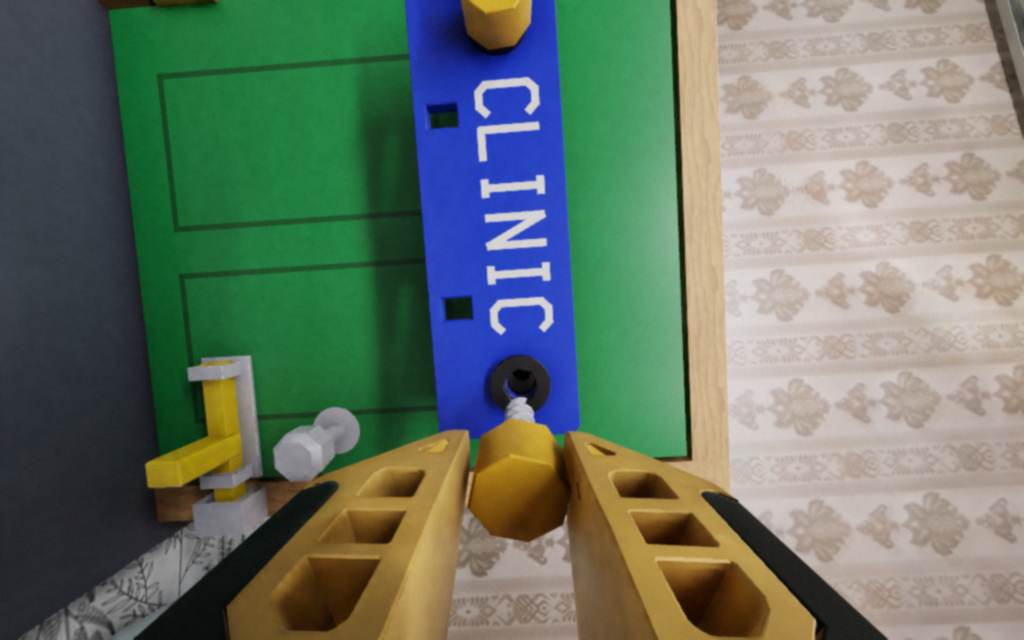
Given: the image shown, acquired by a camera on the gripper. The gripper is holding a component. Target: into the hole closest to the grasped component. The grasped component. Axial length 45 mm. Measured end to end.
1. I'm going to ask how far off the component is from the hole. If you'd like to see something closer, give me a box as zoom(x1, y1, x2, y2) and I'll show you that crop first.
zoom(450, 350, 580, 480)
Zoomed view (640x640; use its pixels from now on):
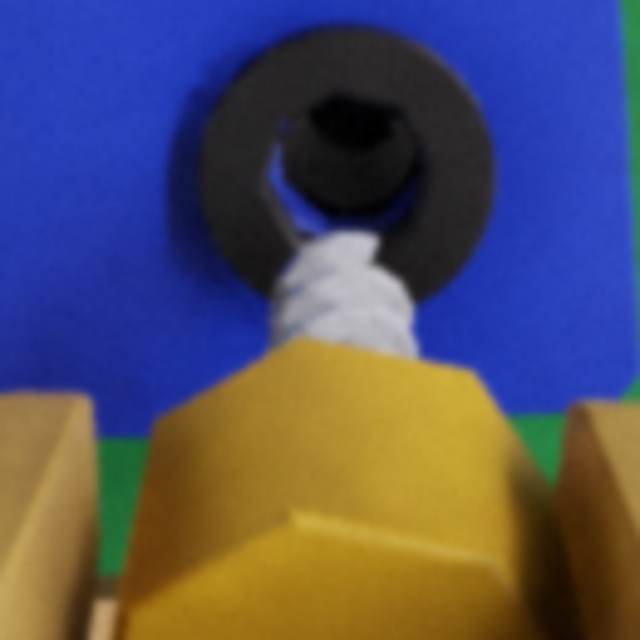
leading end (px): (341, 285)
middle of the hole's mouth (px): (346, 177)
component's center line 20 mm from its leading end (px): (341, 444)
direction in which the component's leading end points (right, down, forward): [0.02, -0.25, 0.97]
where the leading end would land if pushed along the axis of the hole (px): (341, 249)
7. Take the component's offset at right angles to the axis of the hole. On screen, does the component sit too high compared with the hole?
No
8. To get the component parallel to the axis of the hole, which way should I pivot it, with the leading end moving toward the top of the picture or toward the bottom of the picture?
down
